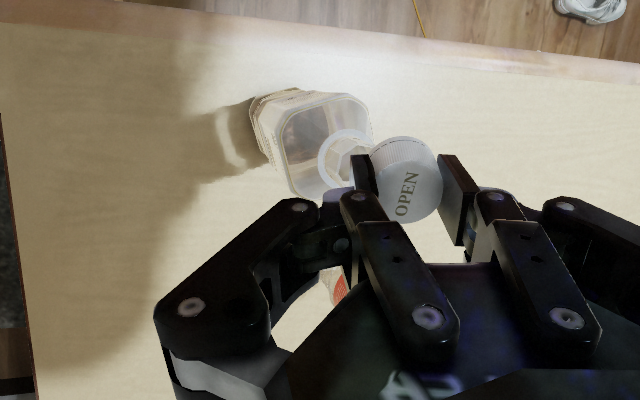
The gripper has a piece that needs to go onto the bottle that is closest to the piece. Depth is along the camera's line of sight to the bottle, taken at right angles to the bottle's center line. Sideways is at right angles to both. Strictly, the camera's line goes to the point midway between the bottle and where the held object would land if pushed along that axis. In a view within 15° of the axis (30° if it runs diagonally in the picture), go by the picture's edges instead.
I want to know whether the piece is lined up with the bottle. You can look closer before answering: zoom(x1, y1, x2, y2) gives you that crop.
zoom(310, 90, 490, 270)
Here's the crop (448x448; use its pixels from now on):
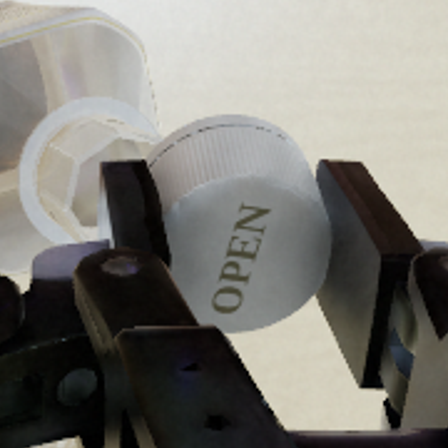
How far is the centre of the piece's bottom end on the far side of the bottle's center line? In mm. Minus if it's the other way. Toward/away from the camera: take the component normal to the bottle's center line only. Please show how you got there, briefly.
Leading end at (221,196), bottle at (127,195)
Gap along the axis ≈ 21.0 mm
Pushed straight on, it lands at (173,173)
Its miss has a component of 30.6 px farther from the camera
Scale that way ≈ 4.68 px/mm
Offset = 30.6 / 4.68 = 6.5 mm
Answer: +6.5
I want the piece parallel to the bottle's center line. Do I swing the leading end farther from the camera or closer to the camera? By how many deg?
closer, 7°
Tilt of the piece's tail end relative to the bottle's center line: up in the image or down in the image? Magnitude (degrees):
down, 21°
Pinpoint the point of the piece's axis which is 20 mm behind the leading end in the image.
(239,255)
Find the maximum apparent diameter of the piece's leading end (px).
182 px
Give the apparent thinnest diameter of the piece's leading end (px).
153 px
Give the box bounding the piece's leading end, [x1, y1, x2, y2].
[132, 114, 311, 271]
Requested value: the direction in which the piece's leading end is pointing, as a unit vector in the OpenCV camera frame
[0.02, -0.53, 0.84]
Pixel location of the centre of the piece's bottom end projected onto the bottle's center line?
(170,220)
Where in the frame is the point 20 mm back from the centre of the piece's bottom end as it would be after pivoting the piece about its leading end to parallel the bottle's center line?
(277,223)
